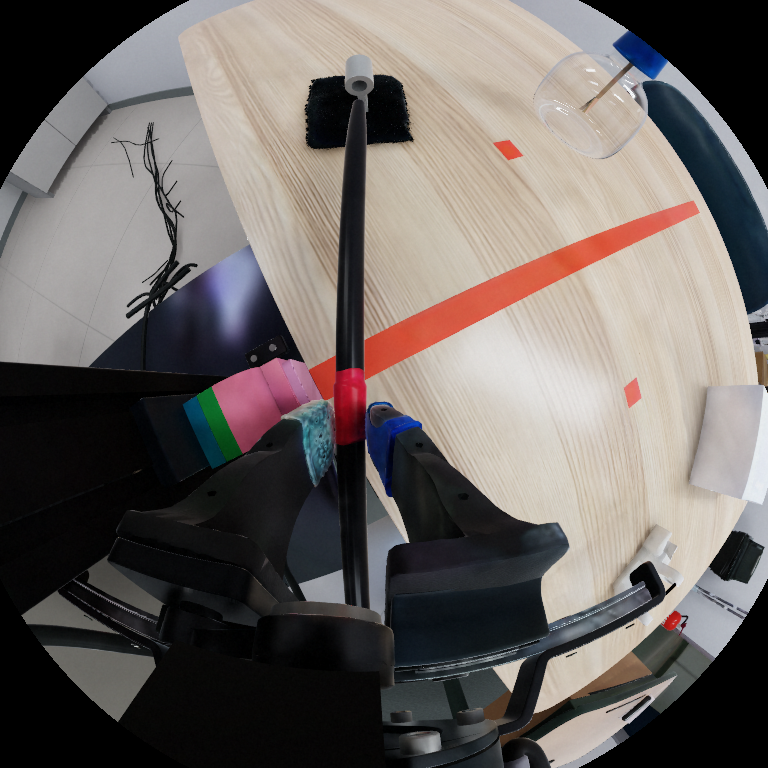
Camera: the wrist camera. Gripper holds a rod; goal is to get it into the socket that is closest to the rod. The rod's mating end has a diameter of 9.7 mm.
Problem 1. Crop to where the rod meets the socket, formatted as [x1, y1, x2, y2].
[320, 40, 420, 140]
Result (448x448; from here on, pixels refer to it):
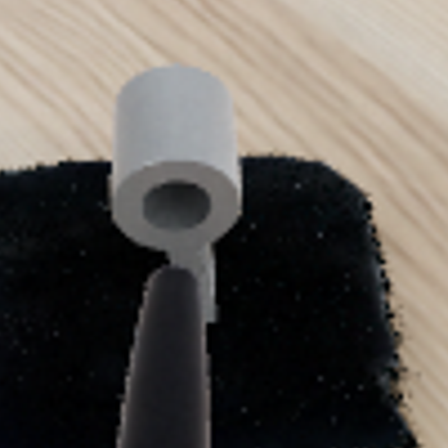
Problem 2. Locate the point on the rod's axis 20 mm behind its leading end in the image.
(169, 349)
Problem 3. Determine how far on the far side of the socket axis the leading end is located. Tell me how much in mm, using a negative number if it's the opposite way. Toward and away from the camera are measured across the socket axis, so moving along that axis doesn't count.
+0.1
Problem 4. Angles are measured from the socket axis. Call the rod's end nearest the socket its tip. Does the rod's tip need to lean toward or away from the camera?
It needs to lean toward the camera.
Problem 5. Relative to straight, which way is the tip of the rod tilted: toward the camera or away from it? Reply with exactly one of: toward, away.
away
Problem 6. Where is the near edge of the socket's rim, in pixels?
(175, 180)
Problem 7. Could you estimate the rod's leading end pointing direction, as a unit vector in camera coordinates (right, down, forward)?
[-0.01, -1.00, 0.04]
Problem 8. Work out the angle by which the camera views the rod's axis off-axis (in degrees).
33.1°
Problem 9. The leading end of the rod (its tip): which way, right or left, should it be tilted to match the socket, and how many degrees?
Left, 3.0°
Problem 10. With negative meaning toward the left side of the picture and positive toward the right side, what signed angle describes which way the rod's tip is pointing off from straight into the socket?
+3.0°
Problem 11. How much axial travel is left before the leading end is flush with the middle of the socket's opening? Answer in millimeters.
21.2 mm
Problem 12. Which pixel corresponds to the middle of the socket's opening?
(176, 206)
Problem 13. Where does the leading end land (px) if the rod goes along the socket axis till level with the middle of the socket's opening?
(172, 206)
